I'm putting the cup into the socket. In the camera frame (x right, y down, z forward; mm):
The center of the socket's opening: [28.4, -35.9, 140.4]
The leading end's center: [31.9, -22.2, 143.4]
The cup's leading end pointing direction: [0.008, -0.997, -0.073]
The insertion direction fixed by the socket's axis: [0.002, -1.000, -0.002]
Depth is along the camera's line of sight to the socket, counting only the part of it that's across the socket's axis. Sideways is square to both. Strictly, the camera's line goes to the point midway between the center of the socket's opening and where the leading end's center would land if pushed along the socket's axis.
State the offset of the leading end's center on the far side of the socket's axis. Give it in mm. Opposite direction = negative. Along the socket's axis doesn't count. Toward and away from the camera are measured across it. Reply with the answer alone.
3.6
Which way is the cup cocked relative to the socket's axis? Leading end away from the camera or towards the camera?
Towards
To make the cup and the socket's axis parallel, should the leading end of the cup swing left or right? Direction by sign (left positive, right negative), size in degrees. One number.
1
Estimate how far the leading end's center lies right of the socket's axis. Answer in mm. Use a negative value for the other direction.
2.8
